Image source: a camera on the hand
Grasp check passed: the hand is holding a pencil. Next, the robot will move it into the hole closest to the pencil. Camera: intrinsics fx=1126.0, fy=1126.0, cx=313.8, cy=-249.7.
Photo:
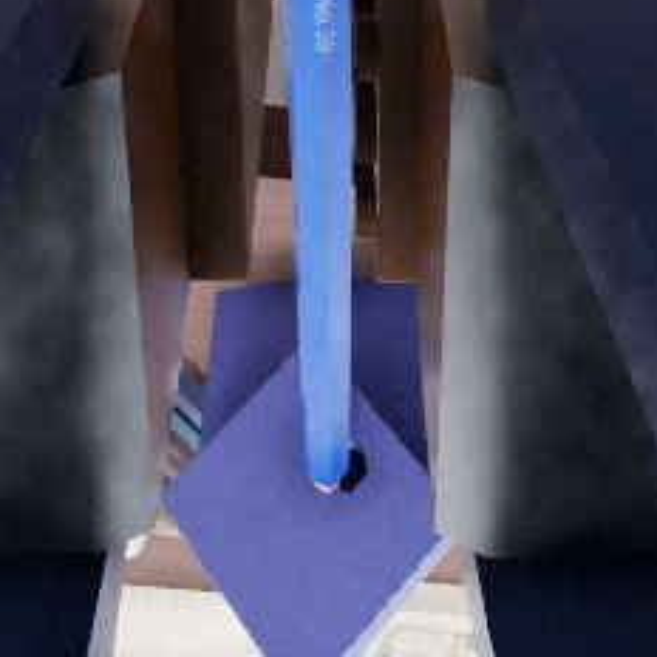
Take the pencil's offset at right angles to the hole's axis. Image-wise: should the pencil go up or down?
Up
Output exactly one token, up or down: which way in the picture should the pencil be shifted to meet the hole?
up
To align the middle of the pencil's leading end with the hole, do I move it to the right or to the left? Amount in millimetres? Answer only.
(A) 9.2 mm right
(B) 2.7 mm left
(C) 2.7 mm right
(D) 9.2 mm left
C
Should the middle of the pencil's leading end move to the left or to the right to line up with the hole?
right
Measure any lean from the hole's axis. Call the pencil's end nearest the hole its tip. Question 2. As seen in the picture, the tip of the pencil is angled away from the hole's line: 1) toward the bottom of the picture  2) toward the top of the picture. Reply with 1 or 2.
1
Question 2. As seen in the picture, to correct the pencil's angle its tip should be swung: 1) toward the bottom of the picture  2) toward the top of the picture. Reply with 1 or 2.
2
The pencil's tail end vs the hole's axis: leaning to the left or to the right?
right
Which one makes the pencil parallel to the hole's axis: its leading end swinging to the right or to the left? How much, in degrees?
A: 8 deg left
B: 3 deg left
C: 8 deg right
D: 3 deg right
C
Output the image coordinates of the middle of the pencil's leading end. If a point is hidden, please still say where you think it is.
[326, 492]
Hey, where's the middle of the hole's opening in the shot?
[343, 463]
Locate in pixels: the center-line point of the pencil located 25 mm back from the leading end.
[325, 426]
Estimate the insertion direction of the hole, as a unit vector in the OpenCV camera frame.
[0.15, 0.61, 0.78]
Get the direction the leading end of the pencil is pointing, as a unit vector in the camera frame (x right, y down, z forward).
[0.01, 0.80, 0.60]
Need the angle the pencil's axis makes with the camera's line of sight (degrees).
20
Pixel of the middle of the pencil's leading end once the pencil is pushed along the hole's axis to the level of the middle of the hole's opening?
[327, 492]
